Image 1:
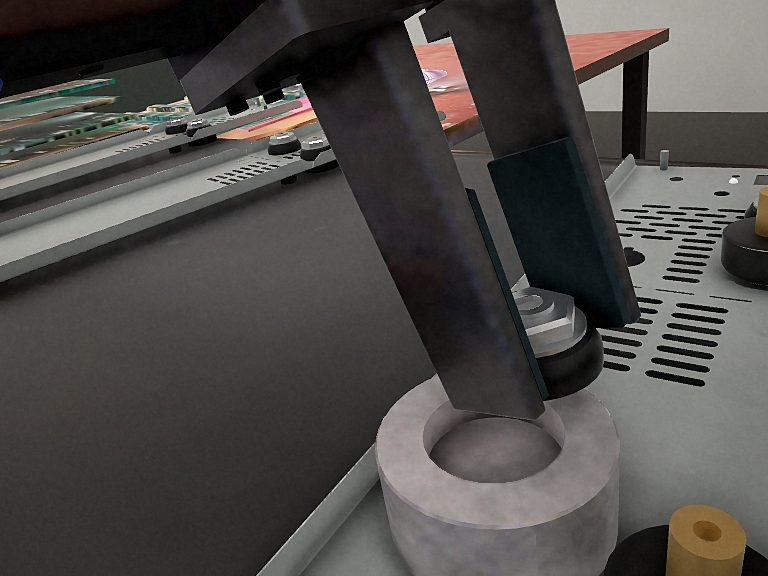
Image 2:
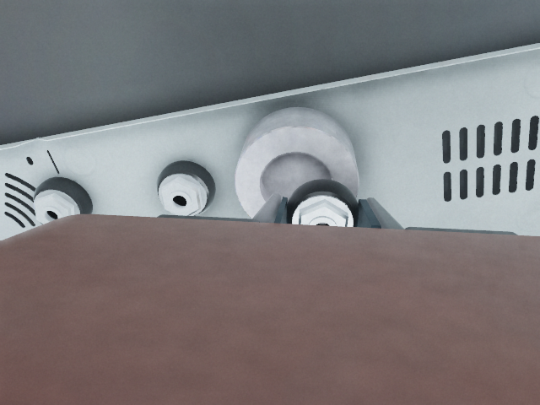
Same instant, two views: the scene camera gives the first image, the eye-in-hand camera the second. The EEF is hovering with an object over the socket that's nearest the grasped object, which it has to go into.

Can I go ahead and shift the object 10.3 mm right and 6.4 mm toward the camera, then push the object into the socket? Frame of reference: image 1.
Not yet. That move goes the wrong way. Swing the object's rear end 3° right, pivoting on its leading end. Move the object 10.3 mm left and 6.4 mm toward the camera. Then slide it straight in.
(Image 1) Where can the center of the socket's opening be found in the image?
(492, 431)
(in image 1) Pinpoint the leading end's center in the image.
(533, 361)
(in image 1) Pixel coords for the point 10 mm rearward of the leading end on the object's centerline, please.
(528, 322)
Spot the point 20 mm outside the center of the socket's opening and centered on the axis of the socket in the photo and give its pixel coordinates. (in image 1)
(485, 358)
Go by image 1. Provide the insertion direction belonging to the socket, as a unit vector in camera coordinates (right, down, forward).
[0.15, 0.88, 0.44]
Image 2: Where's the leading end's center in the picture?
(322, 212)
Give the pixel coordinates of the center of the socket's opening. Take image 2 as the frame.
(296, 185)
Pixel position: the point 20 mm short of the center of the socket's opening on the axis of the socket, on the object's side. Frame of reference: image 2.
(294, 209)
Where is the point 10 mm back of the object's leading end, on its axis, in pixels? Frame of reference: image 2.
(322, 223)
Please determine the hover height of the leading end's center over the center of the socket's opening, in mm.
14.3
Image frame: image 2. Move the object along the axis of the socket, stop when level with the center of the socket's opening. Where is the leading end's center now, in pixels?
(321, 195)
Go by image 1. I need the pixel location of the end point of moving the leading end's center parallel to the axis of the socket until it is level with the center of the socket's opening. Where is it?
(536, 412)
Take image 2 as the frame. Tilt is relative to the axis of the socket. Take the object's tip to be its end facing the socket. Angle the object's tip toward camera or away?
toward
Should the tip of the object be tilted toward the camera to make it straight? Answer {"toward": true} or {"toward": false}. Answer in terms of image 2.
{"toward": true}
